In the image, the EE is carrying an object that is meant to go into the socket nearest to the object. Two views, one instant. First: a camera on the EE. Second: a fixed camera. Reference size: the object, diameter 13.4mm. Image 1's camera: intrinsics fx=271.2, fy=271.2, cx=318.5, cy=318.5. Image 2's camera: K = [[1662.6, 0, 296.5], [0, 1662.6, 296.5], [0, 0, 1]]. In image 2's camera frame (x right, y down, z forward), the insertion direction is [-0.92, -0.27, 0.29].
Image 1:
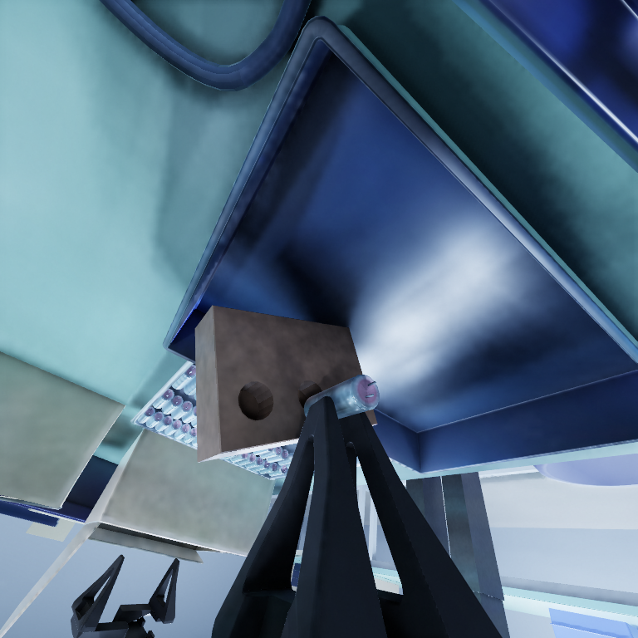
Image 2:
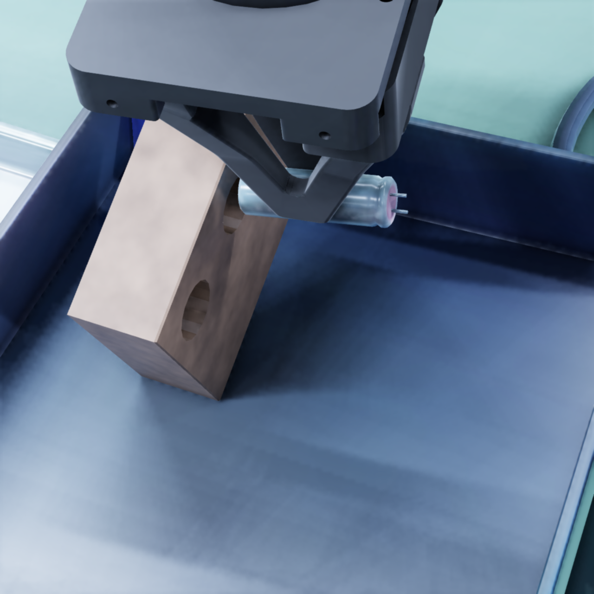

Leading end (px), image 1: (315, 410)
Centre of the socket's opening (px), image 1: (311, 396)
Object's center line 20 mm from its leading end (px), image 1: (337, 402)
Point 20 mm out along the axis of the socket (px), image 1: (337, 384)
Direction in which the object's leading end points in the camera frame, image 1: [-0.50, 0.43, 0.75]
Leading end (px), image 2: (245, 189)
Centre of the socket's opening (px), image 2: (236, 204)
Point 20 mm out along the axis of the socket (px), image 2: (303, 223)
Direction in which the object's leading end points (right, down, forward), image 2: [-0.95, -0.10, 0.30]
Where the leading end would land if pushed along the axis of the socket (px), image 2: (233, 185)
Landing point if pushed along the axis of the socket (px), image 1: (310, 412)

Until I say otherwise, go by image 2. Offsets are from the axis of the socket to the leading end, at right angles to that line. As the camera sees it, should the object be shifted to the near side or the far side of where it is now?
the far side

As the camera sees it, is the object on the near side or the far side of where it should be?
the near side

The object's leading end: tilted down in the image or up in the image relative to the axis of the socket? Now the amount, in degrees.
Down, 10 degrees

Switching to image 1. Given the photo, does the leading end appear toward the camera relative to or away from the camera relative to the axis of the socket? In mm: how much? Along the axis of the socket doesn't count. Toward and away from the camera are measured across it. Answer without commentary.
Toward, 4 mm
